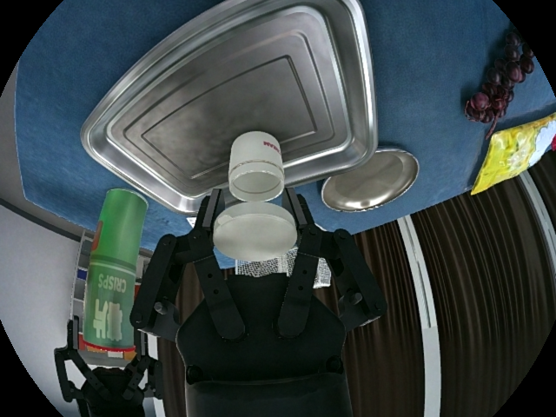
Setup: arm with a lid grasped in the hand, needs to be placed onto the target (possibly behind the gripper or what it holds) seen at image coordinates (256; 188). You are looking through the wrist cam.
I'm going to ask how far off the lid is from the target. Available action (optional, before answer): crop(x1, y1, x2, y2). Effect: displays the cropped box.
crop(180, 110, 340, 270)
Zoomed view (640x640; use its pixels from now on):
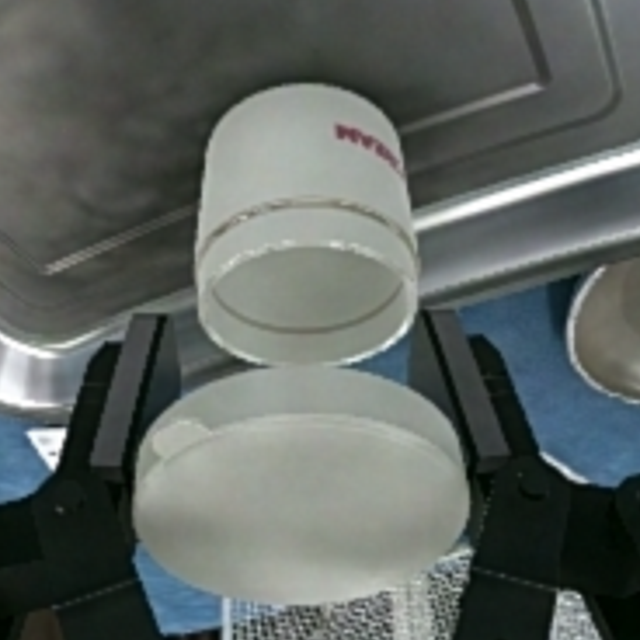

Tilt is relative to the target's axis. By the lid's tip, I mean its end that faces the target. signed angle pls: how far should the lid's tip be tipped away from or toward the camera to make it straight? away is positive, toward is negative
-12°

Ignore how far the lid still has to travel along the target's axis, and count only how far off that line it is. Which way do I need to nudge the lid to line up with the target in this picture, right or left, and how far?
Right, 2.7 mm

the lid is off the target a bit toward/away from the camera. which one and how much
toward, 14.2 mm

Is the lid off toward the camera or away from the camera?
toward the camera

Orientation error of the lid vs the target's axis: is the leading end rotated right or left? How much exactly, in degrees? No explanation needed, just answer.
0°
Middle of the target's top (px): (308, 312)
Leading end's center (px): (299, 476)
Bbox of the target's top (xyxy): [197, 240, 418, 369]
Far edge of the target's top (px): (309, 369)
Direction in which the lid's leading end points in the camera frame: [-0.11, -0.74, 0.66]
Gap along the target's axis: 42.7 mm
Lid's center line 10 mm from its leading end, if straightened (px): (302, 534)
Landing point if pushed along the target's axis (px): (293, 269)
